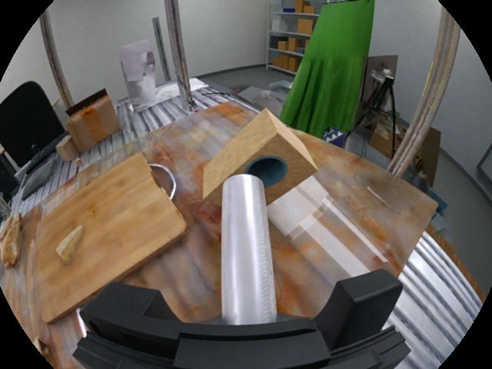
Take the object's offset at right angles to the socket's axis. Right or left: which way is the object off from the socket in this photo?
It's off to the left.
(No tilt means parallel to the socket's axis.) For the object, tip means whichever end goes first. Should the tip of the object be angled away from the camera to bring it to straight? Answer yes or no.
yes
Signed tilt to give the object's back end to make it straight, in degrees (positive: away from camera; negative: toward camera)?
-5°
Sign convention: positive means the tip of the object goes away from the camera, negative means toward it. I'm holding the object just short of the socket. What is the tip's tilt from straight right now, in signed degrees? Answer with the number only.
-5
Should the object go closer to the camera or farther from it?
Farther
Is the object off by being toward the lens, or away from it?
Toward the lens, 5.2 mm.
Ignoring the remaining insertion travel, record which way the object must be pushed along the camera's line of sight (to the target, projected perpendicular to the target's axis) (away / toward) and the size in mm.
Away, 5.2 mm
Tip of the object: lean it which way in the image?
Left
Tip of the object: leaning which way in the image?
Right
